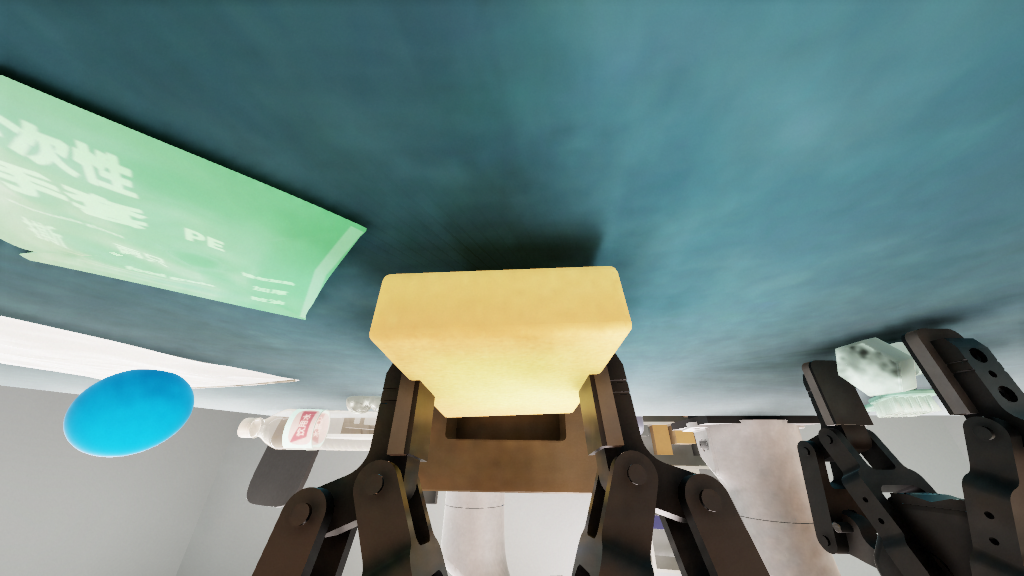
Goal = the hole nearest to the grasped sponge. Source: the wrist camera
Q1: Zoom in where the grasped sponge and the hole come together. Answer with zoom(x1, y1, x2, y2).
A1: zoom(420, 270, 620, 470)
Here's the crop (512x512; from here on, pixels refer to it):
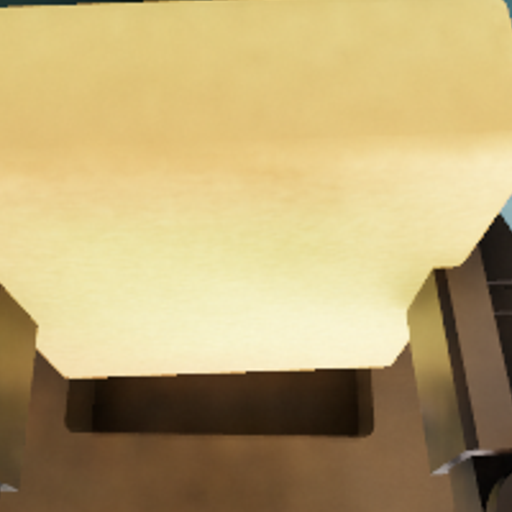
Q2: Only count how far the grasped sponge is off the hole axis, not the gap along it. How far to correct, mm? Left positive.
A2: 2.9 mm
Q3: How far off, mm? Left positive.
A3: -2.9 mm
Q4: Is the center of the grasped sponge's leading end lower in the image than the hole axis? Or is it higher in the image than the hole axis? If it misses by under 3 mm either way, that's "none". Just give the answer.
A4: higher
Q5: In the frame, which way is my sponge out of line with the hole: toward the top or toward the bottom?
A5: top
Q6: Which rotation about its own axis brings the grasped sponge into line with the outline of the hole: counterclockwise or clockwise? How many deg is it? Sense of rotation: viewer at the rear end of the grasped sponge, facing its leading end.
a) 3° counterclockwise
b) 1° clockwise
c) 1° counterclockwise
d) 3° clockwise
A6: d
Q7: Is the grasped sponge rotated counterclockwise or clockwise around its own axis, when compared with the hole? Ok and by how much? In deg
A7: counterclockwise, 3°
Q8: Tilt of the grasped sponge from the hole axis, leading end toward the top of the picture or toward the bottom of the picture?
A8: down
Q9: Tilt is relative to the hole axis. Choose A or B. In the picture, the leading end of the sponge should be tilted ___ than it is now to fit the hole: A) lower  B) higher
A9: B
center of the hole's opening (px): (219, 376)
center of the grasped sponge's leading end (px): (226, 322)
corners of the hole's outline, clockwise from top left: (75, 321), (368, 324), (375, 437), (63, 432)
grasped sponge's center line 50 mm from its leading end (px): (213, 240)
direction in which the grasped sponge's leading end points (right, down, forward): [0.03, 0.55, 0.83]
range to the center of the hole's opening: 20.1 cm
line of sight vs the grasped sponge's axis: 14°
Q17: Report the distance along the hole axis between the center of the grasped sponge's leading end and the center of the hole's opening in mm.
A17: Unclear from nearly end-on: roughly 19 to 40 mm. A look from the side would help.
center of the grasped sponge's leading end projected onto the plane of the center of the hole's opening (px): (231, 341)
